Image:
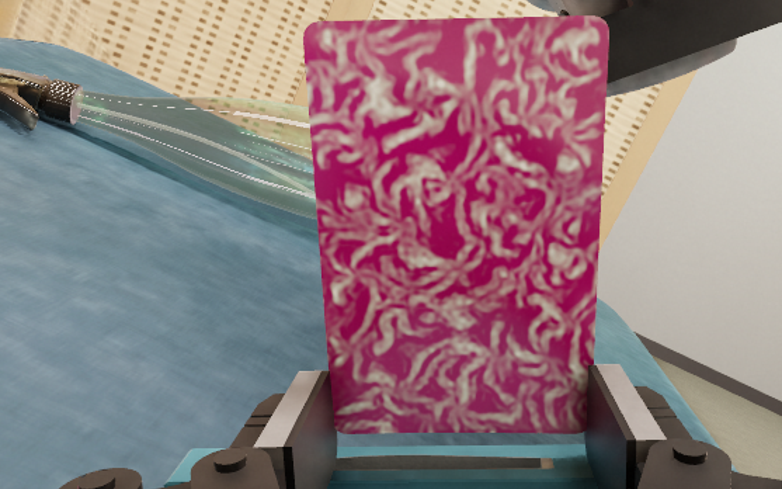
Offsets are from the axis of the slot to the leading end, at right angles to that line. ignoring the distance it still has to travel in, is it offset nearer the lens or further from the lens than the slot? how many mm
further from the lens, 1 mm
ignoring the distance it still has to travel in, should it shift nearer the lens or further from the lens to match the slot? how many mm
nearer the lens, 1 mm
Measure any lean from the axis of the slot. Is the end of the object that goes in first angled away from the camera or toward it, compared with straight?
away
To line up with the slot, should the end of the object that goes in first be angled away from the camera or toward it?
toward
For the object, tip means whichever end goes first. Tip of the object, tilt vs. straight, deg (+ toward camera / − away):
-5°
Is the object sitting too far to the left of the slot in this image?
No
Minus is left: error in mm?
13 mm
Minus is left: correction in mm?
-13 mm
